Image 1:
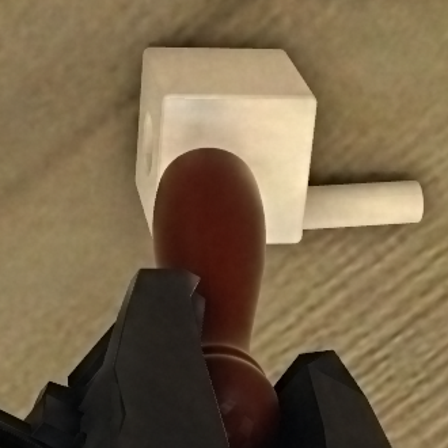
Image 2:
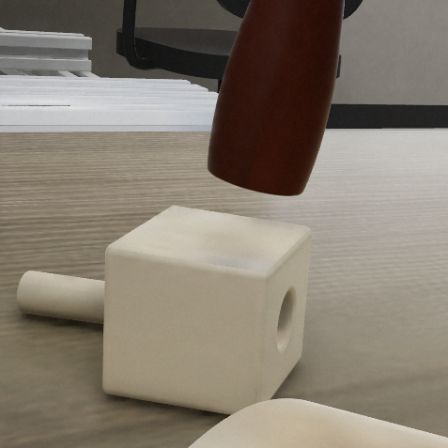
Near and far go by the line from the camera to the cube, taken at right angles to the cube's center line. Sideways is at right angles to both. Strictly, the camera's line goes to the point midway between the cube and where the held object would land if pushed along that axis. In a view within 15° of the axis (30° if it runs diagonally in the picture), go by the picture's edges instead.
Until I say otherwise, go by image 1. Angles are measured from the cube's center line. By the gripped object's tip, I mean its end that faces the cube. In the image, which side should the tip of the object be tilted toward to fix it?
Left

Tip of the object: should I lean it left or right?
Left.

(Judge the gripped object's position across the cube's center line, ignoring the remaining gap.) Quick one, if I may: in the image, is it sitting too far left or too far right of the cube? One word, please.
left

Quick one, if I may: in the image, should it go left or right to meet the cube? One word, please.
right

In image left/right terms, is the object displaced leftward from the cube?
Yes

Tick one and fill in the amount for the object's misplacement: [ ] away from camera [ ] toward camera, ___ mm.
Toward camera, 5.7 mm
